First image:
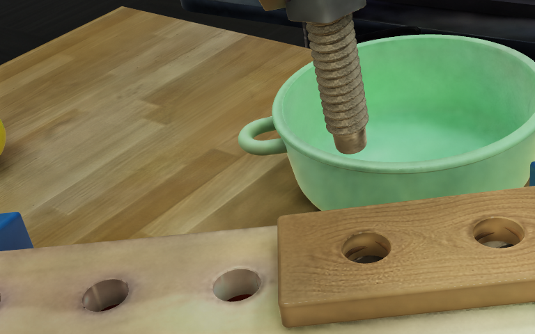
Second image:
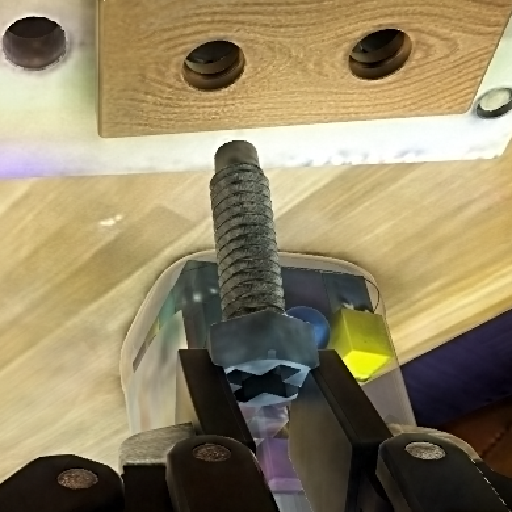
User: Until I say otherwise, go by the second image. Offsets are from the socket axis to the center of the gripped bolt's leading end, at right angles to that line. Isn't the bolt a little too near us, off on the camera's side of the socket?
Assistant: Yes
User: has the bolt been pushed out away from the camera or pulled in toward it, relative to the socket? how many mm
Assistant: pulled in toward the camera, 5 mm
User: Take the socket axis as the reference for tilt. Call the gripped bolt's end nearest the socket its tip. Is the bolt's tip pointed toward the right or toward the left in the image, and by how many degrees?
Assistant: Toward the right, 5°
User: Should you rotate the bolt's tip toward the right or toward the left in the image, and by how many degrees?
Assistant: Toward the left, 5°
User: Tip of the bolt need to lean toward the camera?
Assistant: No
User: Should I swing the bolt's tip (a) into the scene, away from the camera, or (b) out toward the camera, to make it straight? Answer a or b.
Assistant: a
